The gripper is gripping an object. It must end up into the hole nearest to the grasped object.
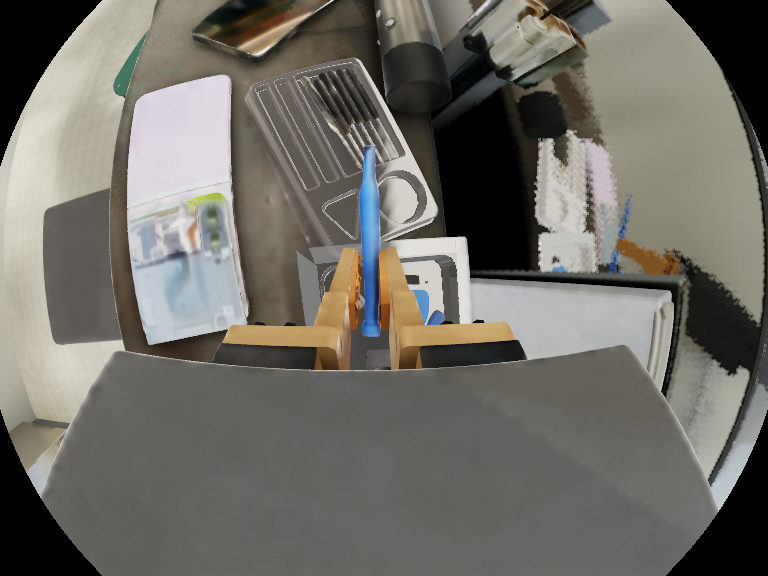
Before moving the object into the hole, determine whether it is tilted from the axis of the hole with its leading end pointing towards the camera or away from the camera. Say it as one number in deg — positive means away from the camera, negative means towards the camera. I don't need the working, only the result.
9.1
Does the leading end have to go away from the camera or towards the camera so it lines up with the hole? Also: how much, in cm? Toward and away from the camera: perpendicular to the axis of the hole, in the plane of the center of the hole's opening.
Away, 0.03 cm
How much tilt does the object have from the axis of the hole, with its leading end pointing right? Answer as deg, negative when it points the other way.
-1.3
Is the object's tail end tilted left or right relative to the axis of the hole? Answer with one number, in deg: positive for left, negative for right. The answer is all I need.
-1.3
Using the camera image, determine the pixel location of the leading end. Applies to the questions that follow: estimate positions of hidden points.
(371, 336)
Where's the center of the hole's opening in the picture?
(383, 369)
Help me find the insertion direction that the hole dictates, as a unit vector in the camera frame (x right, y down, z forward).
[0.03, 0.95, 0.32]
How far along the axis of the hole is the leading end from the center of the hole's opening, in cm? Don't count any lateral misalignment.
2.04 cm
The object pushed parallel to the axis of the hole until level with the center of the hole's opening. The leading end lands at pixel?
(373, 370)
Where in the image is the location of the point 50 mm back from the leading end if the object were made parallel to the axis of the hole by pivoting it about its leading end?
(366, 233)
